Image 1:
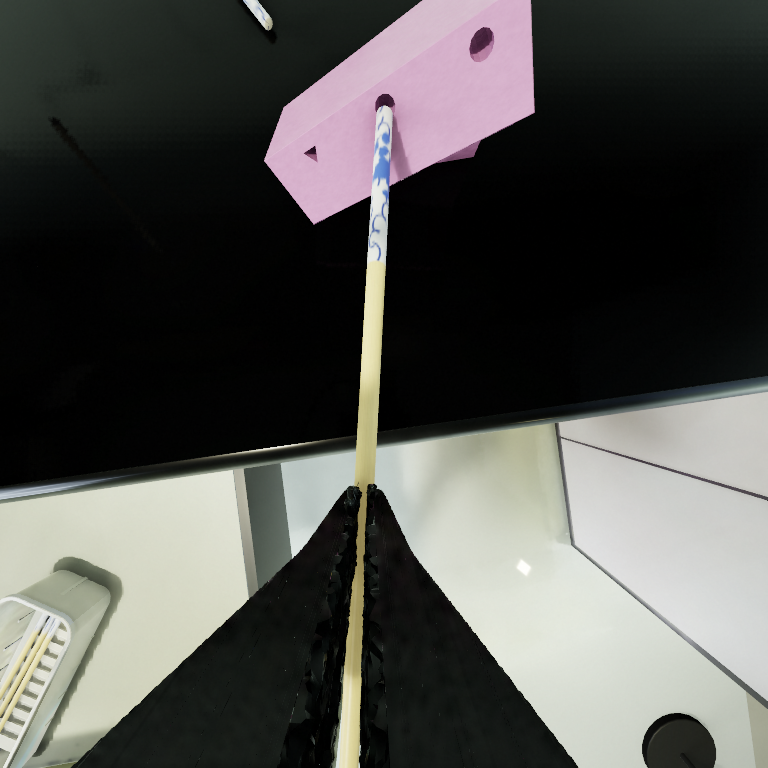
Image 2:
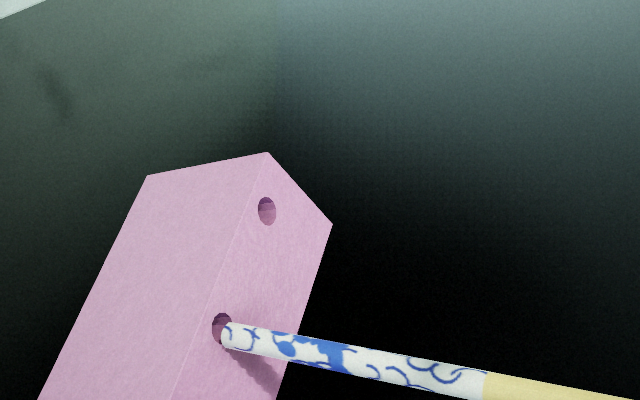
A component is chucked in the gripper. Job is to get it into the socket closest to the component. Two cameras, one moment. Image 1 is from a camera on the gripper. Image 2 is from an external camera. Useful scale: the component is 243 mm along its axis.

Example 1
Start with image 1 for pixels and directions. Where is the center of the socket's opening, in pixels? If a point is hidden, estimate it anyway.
[385, 107]

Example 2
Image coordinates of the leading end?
[384, 113]

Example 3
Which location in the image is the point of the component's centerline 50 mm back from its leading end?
[379, 210]

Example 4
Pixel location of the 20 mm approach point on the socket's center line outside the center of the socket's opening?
[383, 132]

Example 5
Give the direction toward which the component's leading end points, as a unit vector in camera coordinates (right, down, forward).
[0.04, -0.98, 0.21]

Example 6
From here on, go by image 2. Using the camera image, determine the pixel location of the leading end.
[226, 334]

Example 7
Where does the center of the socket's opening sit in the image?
[222, 328]

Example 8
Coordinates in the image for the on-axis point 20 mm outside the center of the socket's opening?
[278, 326]

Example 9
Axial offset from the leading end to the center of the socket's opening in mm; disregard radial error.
0.7 mm

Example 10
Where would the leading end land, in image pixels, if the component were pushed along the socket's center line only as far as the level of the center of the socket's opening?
[224, 334]

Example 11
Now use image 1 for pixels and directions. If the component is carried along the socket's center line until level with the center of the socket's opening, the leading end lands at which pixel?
[384, 112]

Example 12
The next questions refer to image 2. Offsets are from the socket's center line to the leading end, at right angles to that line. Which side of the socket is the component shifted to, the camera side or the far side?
The far side, 0.9 mm.

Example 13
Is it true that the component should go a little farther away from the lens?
No

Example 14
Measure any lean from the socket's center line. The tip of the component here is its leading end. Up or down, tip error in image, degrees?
Up 10.9°

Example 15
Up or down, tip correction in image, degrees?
Down 10.9°

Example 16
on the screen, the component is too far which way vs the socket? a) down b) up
a

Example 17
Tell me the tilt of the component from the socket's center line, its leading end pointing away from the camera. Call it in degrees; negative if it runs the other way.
-6.6

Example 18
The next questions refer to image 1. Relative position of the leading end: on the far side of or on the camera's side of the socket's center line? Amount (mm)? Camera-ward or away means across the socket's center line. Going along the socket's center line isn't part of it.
far side, 1.9 mm

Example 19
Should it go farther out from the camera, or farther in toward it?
Farther in toward the camera, 1.9 mm.
